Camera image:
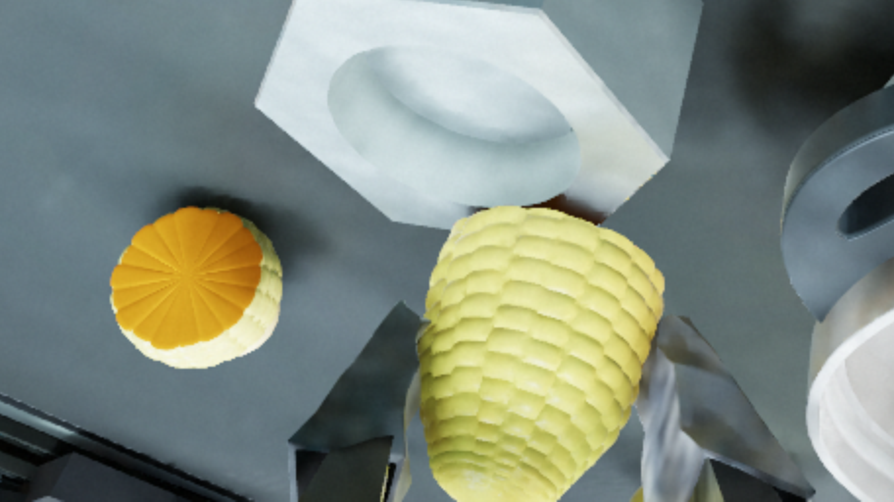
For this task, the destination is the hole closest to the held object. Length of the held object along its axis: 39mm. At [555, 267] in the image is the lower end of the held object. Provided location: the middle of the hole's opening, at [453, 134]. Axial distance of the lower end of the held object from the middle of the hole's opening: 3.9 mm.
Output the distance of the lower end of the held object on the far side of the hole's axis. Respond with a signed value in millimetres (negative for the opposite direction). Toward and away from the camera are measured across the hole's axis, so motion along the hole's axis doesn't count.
22.1
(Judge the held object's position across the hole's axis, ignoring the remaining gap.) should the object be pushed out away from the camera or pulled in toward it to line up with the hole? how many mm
pulled in toward the camera, 22.1 mm
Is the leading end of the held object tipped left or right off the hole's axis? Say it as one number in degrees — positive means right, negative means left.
0
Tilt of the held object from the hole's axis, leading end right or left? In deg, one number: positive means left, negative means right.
0
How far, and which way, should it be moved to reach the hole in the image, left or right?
21.7 mm left
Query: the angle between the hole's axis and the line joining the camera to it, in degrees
56
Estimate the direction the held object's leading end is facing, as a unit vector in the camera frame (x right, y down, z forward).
[0.19, -0.75, 0.64]
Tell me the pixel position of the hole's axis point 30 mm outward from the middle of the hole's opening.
[382, 314]
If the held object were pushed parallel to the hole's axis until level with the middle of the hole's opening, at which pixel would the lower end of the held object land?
[561, 247]
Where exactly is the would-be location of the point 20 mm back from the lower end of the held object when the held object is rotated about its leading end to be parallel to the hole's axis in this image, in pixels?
[523, 380]
